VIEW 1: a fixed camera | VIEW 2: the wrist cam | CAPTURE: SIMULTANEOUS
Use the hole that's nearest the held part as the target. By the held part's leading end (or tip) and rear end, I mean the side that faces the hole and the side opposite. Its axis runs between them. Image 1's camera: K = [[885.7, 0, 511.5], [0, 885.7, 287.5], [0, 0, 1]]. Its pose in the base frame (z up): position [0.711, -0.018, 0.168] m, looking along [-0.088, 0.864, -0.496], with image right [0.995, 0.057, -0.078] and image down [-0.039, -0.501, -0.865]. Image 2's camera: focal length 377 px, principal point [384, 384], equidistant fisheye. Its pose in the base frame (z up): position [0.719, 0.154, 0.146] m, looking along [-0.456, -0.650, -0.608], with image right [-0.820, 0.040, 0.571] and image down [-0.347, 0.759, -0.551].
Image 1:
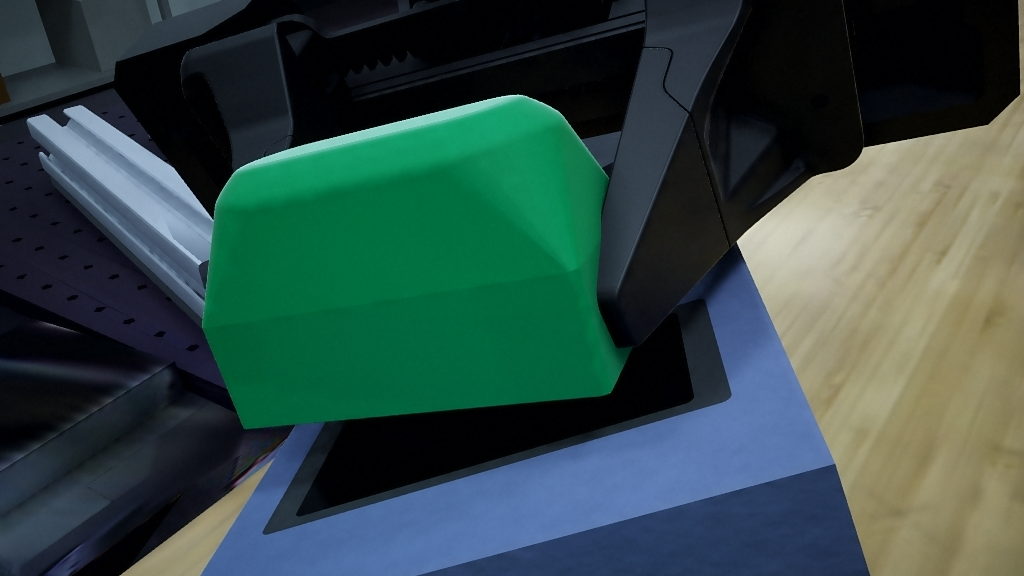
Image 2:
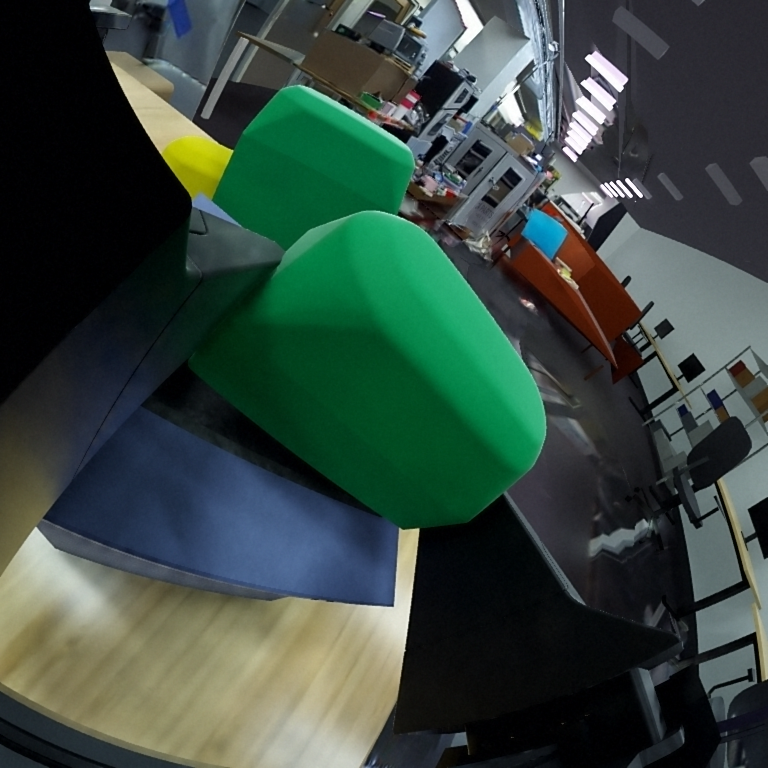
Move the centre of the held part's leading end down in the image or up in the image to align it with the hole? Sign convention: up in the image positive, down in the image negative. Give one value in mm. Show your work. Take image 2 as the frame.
Leading end at [334, 408], hole at [293, 401]
Gap along the axis ≈ 9.1 mm
Pushed straight in, it lands at [307, 417]
Its miss has a component of 19.6 px down in the image
Scale that way ≈ 4.13 px/mm
Offset = 19.6 / 4.13 = 4.7 mm
Answer: 4.7

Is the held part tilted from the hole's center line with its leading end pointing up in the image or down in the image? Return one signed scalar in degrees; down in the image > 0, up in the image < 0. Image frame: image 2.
3

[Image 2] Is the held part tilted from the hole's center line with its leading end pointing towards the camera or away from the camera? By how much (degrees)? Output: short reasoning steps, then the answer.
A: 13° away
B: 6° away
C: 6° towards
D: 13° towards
Leading end at [334, 408]
30 mm back along its center line: [440, 361]
If it were straight, that would be at [449, 366]
The difference has a component of 5.9 px towards the camera
At about 2.06 px/mm, that's 5.9 / 2.06 = 2.9 mm
Its rear end leans asin(2.9 / 30) = 6° that way, so its leading end points away from the camera
Answer: B

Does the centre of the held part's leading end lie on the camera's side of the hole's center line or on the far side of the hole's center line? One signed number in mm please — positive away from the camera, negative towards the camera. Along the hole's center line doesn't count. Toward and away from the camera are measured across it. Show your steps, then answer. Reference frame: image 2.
Image 2: leading end at [334, 408], hole at [293, 401]
Image 1: leading end at [448, 366], hole at [495, 409]
Let g be the gap along the axis, d the offset away from image 2's camera, and s the offset downward in image 2
s ≈ 4.8 mm
In image 2 it looks 8.0 mm out along the axis: 0.7 g + 0.72 d - 0.03 s = 8.0
In image 1 it looks 9.6 mm out along the axis: 0.91 g - 0.18 d + 0.38 s = 9.6
Solving: g = 9.0 mm, d = 2.5 mm
Answer: 2.5

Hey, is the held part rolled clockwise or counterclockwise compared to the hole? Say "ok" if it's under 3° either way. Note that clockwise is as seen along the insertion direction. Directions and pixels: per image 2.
Clockwise

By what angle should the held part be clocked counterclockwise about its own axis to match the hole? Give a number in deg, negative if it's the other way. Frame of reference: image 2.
13
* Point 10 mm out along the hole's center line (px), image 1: [472, 357]
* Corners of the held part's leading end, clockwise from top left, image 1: [240, 430], [335, 346], [653, 304], [610, 396]
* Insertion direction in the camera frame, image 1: [0.37, 0.88, 0.31]
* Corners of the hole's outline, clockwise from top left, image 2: [208, 275], [381, 404], [372, 505], [148, 395]
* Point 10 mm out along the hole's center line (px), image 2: [322, 390]
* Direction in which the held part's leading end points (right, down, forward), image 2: [-0.72, 0.32, 0.61]
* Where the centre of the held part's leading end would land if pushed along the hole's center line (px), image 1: [469, 412]
